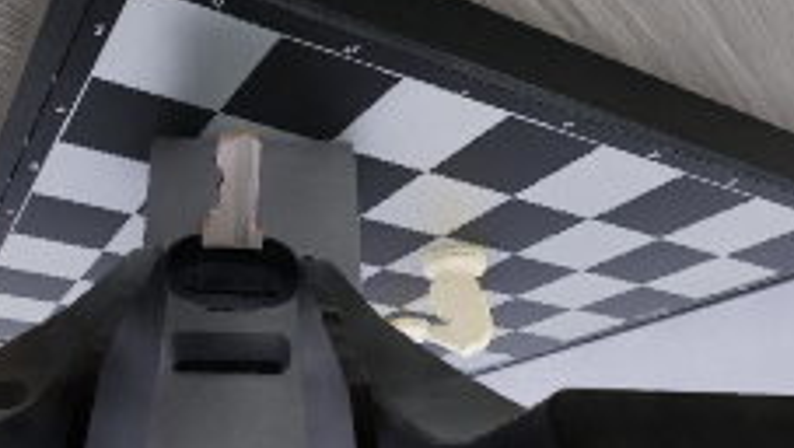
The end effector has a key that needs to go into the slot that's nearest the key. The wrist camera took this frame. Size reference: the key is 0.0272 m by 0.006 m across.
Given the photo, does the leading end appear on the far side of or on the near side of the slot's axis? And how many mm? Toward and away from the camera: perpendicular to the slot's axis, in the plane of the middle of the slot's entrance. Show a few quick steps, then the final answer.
Leading end at (231, 300), slot at (227, 352)
Gap along the axis ≈ 33.3 mm
Pushed straight in, it lands at (230, 344)
Its miss has a component of 7.3 px to the far side
Scale that way ≈ 3.87 px/mm
Offset = 7.3 / 3.87 = 1.9 mm
=> Far side, 1.9 mm

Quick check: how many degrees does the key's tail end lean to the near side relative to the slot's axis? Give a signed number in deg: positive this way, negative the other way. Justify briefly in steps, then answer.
If it were straight, the key would be seen about 20° from end-on
It's seen about 21° from end-on
Its tail end leans 21 - 20 = 1° to the far side, so its leading end points to the near side
=> -1
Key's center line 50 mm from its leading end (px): (233, 182)
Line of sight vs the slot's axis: 16°
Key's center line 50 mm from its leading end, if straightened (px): (233, 189)
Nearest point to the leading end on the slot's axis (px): (228, 308)
